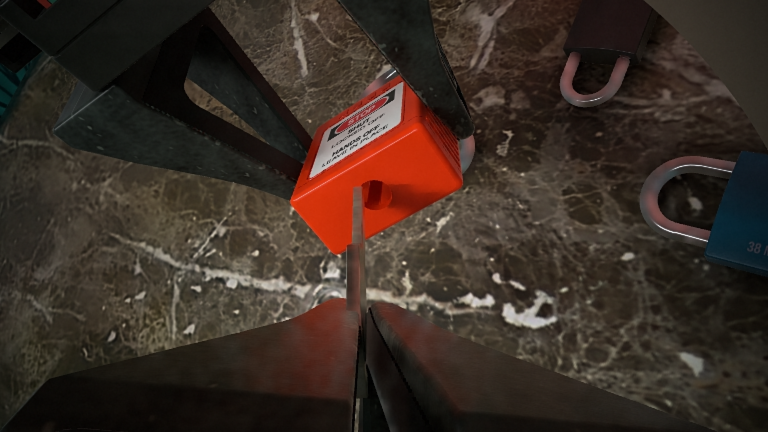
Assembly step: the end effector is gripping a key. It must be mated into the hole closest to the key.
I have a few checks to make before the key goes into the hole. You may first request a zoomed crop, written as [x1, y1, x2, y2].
[290, 150, 410, 270]
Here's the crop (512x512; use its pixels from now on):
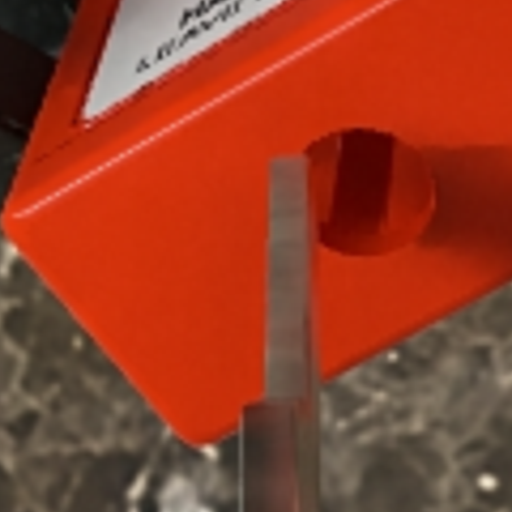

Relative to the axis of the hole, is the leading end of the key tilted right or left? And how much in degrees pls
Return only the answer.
5° left

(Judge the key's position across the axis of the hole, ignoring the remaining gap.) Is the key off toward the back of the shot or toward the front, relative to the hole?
Toward the front

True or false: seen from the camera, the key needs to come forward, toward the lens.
False
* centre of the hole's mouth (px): (361,193)
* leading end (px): (295,189)
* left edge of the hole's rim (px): (288,182)
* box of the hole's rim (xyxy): [289, 127, 435, 256]
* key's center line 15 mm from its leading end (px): (294,334)
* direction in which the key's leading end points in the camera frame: [-0.03, -0.52, 0.86]
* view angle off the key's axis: 29°
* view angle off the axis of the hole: 30°
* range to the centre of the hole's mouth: 14.5 cm
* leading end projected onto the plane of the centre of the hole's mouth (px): (300,158)
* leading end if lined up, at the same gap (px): (357,224)
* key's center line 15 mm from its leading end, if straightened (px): (269,336)
